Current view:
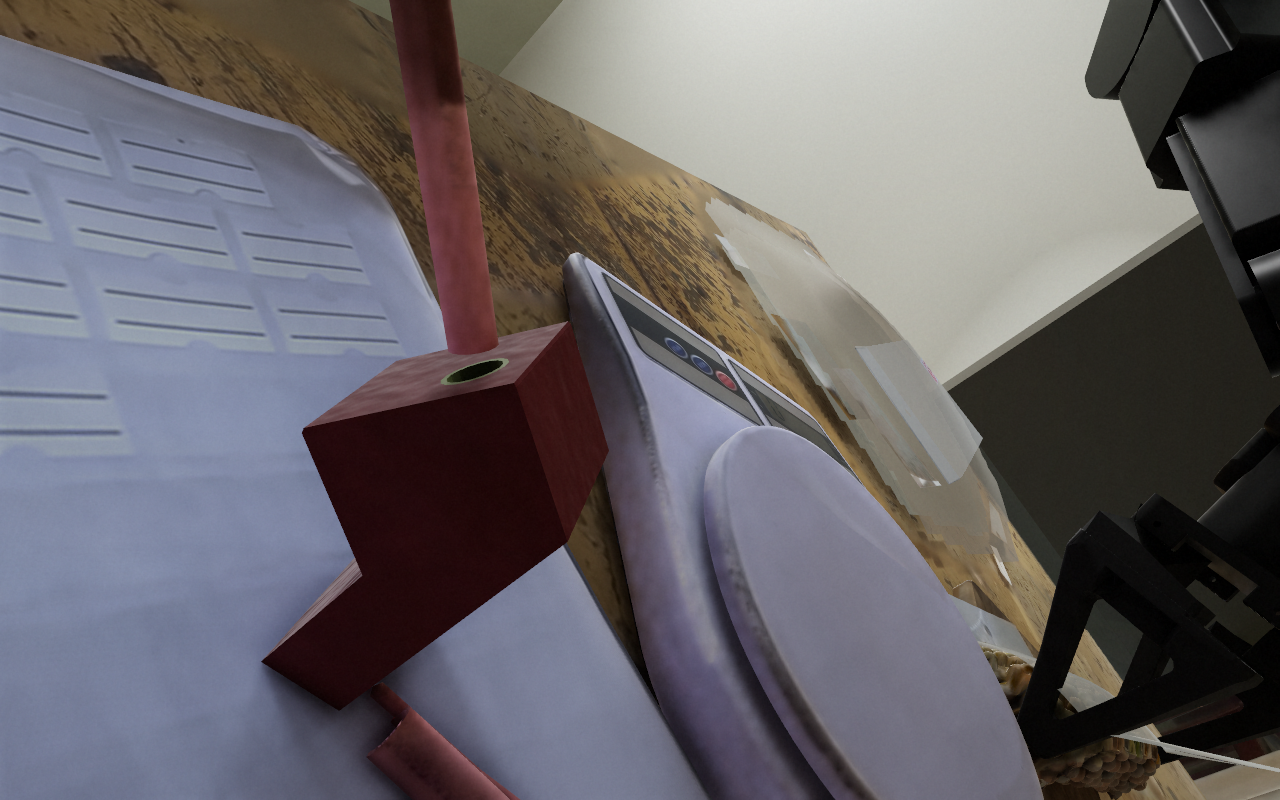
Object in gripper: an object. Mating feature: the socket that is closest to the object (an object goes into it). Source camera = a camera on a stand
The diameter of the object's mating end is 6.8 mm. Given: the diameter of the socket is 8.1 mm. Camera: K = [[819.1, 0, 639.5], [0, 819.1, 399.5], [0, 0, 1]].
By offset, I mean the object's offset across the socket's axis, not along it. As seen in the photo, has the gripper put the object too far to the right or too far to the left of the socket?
It has put it too far to the right.
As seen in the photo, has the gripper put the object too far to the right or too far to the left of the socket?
It has put it too far to the right.
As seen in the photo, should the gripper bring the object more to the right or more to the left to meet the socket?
It should bring it more to the left.
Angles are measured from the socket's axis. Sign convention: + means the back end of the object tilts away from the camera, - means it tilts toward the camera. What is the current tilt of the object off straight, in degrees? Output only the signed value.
-6
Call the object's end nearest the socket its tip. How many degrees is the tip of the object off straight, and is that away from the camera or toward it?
6°, away from the camera
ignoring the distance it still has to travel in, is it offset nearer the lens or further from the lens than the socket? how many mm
nearer the lens, 3 mm
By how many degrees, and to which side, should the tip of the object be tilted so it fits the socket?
10° to the right
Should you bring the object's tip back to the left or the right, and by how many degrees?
The right, 10°
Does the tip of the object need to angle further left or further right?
Further right
